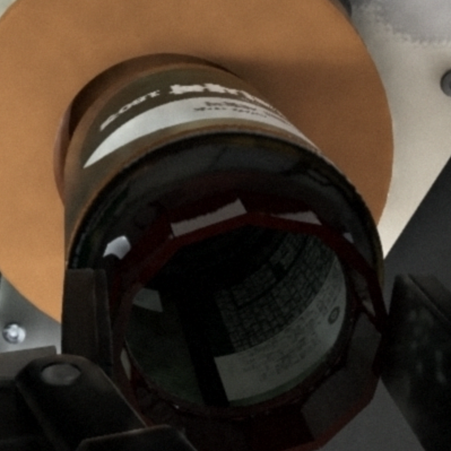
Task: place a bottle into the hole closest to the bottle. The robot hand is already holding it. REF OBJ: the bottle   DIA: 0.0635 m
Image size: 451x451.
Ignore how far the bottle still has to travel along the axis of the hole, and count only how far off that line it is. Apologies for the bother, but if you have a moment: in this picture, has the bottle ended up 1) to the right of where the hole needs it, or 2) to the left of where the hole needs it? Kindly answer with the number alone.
1
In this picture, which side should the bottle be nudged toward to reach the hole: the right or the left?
It should be nudged toward the left.
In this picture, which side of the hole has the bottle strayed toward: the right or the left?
It has strayed toward the right.
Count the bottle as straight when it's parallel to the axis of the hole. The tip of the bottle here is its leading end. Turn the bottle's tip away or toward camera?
toward
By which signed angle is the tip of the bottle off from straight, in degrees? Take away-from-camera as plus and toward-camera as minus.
+7°
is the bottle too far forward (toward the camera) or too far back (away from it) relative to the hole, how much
too far forward, 2.3 mm
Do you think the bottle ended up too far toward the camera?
Yes
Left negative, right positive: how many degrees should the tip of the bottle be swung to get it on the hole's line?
9°
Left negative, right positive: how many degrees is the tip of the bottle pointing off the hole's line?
-9°
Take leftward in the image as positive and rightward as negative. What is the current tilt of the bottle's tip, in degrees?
9°
